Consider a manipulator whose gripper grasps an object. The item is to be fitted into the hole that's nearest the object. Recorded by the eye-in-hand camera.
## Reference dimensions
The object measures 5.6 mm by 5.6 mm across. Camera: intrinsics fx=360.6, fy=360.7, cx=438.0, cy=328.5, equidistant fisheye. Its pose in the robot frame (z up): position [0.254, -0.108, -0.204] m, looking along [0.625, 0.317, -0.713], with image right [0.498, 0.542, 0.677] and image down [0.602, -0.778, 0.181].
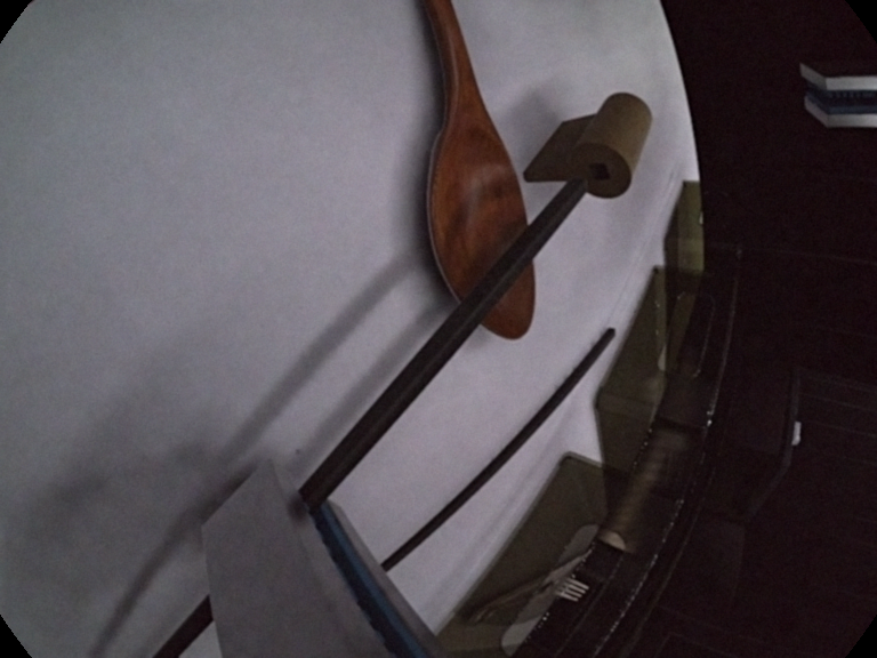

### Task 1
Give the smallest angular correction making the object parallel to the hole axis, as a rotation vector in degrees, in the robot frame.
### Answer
[-2, 0, 7]
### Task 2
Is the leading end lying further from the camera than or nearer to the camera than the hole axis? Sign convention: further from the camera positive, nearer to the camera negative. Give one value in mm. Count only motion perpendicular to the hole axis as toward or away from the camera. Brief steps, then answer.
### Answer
Leading end at [580, 183], hole at [599, 171]
Gap along the axis ≈ 6.7 mm
Pushed straight in, it lands at [586, 172]
Its miss has a component of 7.5 px further from the camera
Scale that way ≈ 2.27 px/mm
Offset = 7.5 / 2.27 = 3.3 mm
Final answer: 3.3
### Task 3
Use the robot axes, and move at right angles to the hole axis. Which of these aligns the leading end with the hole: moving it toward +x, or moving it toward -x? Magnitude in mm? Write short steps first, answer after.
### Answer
Move to the right ≈ 3.6 mm, along [0.64, 0.00, 0.77]
Move further from the camera ≈ -3.3 mm, along [0.77, 0.00, -0.64]
x: 3.6 × 0.64 + -3.3 × 0.77 = -0.2 mm
Final answer: 0.2 mm -x
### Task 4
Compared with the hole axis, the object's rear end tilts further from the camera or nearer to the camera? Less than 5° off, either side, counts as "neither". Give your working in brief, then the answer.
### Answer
If it were straight, the object would be seen about 40° from end-on
It's seen about 37° from end-on
Its rear end leans 40 - 37 = 3° nearer to the camera, so its leading end points further from the camera
Final answer: neither
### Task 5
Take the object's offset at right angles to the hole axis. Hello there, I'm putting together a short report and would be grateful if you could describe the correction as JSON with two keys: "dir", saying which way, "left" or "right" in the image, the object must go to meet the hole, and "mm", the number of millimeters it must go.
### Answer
{"dir": "right", "mm": 3.6}
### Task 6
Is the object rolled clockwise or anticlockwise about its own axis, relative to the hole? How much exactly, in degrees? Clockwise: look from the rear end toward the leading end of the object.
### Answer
12° clockwise
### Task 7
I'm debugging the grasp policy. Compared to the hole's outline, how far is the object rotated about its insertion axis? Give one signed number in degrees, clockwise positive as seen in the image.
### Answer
12°
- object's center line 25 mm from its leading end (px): [546, 223]
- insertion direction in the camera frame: [0.54, -0.78, 0.32]
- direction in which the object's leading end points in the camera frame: [0.62, -0.70, 0.36]
